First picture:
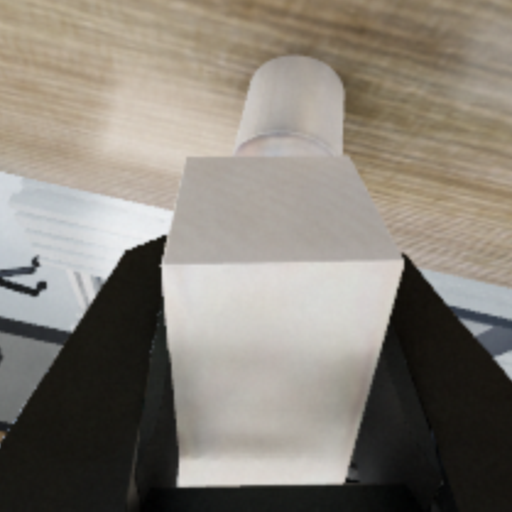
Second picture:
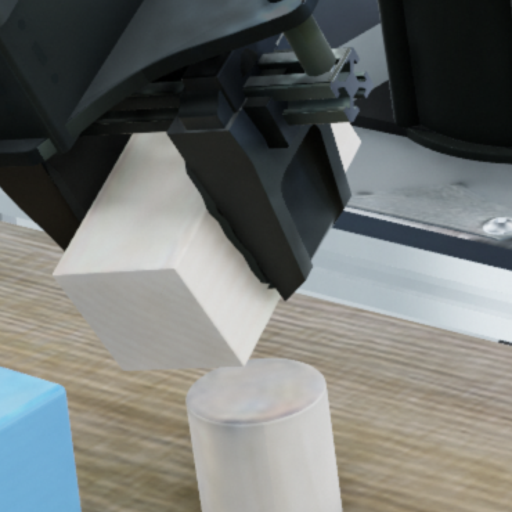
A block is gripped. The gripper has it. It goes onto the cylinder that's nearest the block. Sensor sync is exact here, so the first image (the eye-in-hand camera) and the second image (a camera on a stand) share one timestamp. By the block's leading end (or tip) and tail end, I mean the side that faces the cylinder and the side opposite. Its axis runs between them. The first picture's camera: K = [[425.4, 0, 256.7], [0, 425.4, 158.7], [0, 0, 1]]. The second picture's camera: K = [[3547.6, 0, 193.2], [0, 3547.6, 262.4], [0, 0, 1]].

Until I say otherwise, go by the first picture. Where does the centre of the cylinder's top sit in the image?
(285, 171)
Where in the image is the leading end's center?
(260, 280)
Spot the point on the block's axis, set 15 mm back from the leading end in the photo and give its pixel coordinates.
(264, 339)
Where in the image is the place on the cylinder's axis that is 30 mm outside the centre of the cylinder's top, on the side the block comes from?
(269, 278)
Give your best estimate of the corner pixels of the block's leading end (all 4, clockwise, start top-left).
(185, 151), (349, 154), (313, 371), (194, 372)
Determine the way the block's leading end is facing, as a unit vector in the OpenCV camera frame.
[-0.05, -0.48, 0.88]
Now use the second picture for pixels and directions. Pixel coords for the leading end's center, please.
(244, 255)
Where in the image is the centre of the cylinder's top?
(255, 389)
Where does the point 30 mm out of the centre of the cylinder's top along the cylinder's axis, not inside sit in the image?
(237, 257)
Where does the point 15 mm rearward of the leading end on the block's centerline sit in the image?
(210, 203)
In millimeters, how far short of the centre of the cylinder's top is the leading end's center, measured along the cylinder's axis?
30.8 mm
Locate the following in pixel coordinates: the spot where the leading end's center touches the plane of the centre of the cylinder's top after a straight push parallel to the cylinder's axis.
(262, 391)
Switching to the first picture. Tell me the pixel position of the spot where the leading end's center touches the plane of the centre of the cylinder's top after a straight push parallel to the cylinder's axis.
(277, 169)
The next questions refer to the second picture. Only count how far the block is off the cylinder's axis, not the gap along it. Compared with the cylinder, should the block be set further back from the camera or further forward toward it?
Further back
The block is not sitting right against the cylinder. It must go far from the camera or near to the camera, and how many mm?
Far from the camera, by 1.4 mm.
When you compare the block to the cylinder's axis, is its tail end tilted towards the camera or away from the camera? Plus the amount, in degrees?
13° towards
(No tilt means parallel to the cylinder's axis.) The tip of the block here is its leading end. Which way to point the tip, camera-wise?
Toward the camera.
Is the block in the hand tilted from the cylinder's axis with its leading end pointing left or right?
Right
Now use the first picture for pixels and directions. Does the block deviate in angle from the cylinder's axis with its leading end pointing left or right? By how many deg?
10° left
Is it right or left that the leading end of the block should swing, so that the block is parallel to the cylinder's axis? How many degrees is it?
10° right
